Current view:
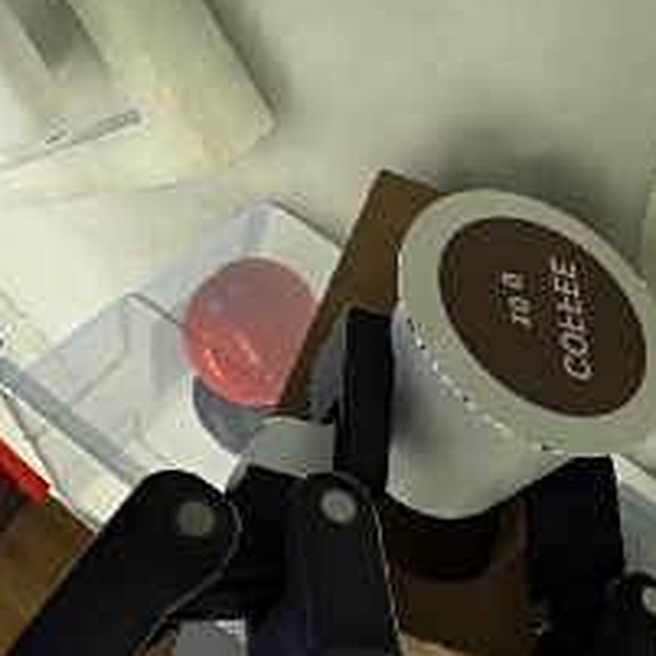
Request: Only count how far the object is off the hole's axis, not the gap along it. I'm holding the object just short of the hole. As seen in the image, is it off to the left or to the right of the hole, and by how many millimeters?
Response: To the left, 3.8 mm
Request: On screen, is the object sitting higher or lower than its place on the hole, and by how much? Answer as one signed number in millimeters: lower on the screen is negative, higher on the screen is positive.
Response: +7.5 mm
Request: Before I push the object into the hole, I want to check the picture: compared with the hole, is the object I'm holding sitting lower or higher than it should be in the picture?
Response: higher
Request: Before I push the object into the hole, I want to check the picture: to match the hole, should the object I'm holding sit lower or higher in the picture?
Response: lower
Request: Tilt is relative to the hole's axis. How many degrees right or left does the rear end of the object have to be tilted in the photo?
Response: 9.7° left.
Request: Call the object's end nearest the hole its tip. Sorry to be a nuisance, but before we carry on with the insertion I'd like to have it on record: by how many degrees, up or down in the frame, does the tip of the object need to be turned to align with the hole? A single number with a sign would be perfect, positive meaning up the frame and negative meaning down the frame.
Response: +6.1°
